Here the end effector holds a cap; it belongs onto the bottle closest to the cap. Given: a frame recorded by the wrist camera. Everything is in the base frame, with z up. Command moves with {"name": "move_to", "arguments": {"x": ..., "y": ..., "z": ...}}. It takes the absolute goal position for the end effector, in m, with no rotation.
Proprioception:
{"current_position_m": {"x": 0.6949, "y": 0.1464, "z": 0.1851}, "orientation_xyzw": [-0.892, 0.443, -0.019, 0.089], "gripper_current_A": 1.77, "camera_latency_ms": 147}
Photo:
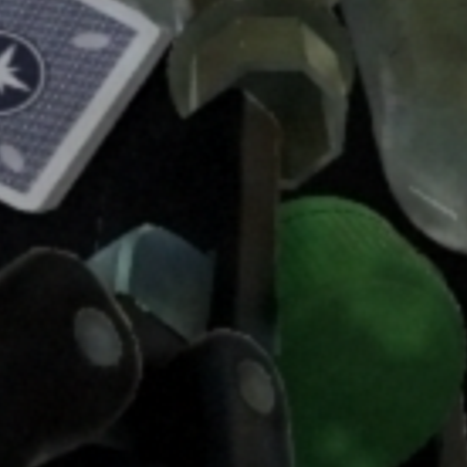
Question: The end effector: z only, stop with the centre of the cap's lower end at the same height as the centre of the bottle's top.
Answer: {"name": "move_to", "arguments": {"x": 0.6949, "y": 0.1464, "z": 0.1483}}
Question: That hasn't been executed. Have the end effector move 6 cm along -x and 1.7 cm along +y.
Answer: {"name": "move_to", "arguments": {"x": 0.6349, "y": 0.1634, "z": 0.1851}}
